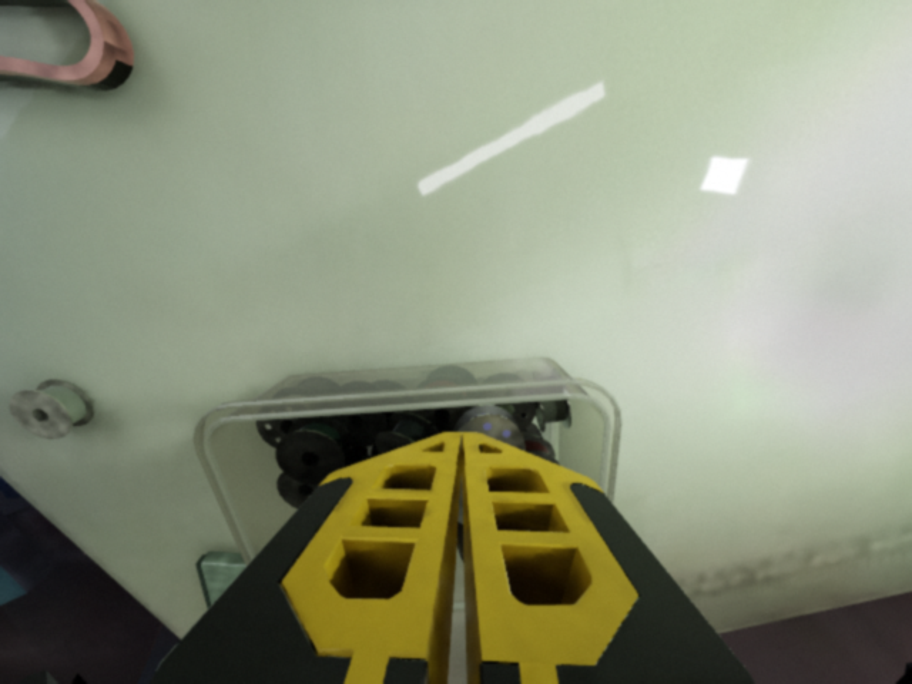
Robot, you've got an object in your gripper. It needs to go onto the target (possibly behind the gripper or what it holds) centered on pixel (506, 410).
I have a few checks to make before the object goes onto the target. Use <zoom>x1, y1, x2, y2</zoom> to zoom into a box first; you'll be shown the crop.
<zoom>380, 330, 590, 540</zoom>
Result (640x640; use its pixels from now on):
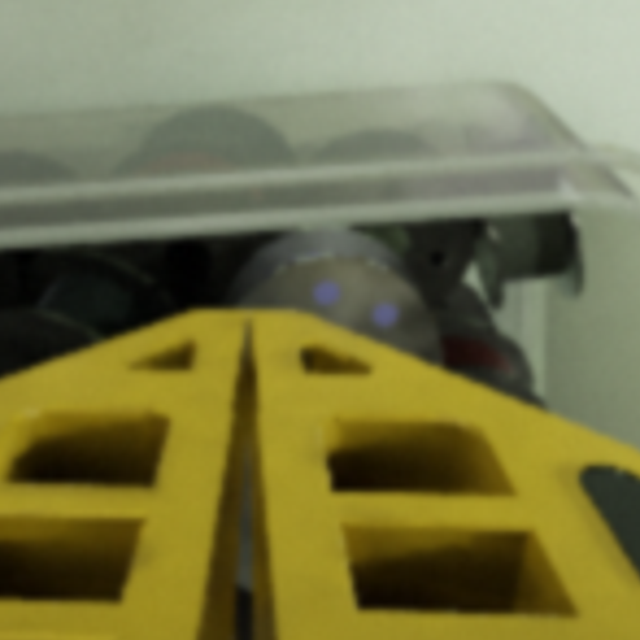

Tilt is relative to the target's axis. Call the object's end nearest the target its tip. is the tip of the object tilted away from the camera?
yes

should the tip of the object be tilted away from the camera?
no

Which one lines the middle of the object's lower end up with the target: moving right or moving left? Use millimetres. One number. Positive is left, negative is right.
-7.9

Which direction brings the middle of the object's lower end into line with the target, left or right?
right
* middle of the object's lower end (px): (323, 324)
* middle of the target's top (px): (384, 244)
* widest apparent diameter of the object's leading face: 204 px
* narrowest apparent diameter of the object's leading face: 192 px
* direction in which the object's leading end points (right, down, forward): [0.00, -0.14, 0.99]
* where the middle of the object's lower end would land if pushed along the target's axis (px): (315, 251)
